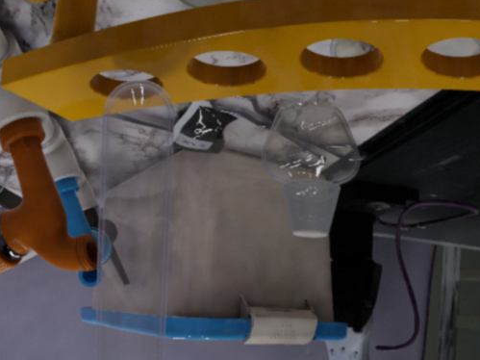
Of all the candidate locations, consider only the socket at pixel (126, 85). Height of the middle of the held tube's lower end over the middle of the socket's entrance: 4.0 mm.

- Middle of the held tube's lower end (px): [140, 80]
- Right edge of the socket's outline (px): [162, 87]
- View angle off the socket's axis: 65.4 degrees
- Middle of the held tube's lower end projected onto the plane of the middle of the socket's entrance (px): [141, 68]
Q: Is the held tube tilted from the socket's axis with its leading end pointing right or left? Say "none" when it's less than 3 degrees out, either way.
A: none
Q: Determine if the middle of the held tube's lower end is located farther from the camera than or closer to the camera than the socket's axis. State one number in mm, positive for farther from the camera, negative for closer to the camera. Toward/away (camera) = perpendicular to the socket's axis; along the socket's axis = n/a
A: -12.7
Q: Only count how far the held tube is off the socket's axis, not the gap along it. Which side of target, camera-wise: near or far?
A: Near.
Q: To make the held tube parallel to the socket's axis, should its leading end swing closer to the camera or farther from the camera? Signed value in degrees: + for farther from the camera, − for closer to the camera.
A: 8.6
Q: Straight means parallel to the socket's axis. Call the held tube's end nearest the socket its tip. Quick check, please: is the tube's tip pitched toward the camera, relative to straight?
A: Yes
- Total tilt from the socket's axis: 8.7 degrees
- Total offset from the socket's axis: 13.3 mm
